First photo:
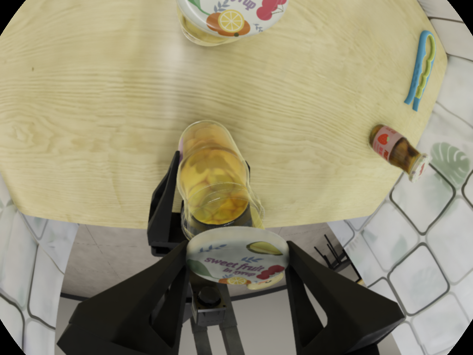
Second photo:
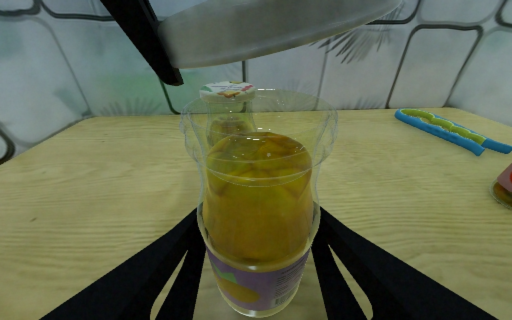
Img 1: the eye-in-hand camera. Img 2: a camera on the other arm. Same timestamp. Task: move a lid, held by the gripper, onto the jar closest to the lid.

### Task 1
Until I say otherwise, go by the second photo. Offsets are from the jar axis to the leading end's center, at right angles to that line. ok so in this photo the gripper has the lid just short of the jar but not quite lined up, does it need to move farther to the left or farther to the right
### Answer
farther to the left

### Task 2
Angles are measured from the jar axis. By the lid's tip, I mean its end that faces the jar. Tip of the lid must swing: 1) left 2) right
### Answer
1

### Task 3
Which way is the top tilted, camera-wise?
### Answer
Toward the camera.

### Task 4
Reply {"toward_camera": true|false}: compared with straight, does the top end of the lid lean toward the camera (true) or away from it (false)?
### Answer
{"toward_camera": true}

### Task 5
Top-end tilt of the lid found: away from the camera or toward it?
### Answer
The top end is tilted 6° toward the camera.
